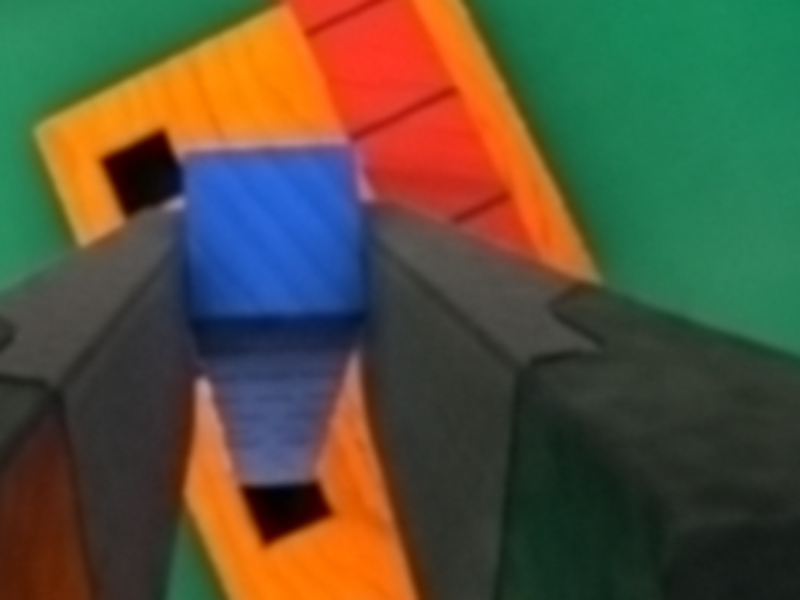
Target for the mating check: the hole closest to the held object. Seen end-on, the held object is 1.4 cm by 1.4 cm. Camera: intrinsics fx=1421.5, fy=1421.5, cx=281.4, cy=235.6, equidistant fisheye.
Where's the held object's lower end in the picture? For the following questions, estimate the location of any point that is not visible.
(272, 443)
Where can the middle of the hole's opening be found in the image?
(282, 495)
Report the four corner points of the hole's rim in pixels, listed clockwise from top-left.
(229, 474), (303, 441), (337, 517), (262, 550)
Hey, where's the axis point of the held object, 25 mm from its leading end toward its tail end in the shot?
(272, 424)
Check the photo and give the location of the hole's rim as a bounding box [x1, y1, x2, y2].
[229, 441, 337, 550]
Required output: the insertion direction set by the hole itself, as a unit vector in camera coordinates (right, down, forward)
[0.17, 0.17, 0.97]
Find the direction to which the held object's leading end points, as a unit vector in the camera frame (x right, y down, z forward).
[-0.01, 0.26, 0.96]
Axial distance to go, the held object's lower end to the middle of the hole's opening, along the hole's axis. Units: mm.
Unclear when looking along the axis: probably 27 to 56 mm. A side view would help.
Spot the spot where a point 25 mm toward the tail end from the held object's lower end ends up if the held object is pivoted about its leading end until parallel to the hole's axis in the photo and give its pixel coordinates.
(244, 439)
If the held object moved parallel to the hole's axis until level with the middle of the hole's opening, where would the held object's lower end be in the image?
(302, 447)
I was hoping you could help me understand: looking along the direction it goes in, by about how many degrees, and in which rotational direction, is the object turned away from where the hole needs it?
21° clockwise
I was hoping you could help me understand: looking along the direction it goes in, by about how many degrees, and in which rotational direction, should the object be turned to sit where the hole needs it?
21° counterclockwise
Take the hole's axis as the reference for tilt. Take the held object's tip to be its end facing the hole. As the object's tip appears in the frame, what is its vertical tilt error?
Tip tilted down
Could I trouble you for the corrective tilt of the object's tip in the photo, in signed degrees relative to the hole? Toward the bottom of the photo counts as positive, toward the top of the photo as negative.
-5°
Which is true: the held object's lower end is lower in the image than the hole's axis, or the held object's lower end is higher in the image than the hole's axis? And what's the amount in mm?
higher, 9 mm
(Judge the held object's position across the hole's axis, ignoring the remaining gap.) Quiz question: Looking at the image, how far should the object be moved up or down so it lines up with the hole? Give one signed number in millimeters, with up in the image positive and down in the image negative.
-9 mm
